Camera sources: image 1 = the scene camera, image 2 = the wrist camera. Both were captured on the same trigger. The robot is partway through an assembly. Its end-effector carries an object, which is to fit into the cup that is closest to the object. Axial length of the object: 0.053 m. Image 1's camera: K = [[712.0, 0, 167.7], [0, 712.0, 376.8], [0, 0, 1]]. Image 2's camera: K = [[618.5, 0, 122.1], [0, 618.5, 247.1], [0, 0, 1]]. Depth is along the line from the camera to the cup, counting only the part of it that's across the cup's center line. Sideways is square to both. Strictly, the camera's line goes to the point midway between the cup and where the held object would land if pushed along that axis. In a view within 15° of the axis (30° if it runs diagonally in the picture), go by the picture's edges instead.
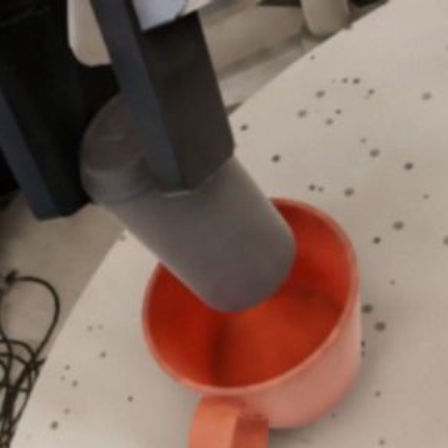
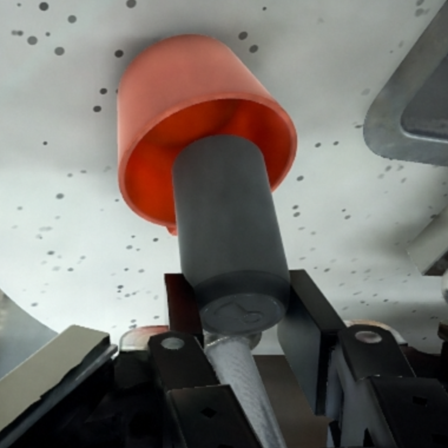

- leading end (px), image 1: (247,266)
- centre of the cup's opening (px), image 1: (242,290)
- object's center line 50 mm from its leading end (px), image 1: (132,139)
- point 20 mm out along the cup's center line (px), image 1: (215,246)
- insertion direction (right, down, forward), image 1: [0.40, 0.41, 0.82]
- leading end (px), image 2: (216,164)
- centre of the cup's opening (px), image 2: (208,168)
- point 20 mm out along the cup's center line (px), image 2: (226,215)
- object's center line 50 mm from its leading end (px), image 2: (239,305)
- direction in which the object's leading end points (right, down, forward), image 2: [-0.02, -0.80, 0.59]
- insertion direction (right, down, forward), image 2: [-0.17, -0.77, 0.61]
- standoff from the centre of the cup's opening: 3.3 mm
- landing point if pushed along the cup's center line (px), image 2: (213,156)
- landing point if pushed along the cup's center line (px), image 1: (251,273)

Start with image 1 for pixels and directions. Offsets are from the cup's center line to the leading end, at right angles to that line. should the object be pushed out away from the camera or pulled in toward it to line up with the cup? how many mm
pulled in toward the camera, 3.2 mm

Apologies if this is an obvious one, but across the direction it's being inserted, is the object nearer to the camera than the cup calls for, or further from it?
further

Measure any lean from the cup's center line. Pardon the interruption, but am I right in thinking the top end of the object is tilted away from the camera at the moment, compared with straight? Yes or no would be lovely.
Yes
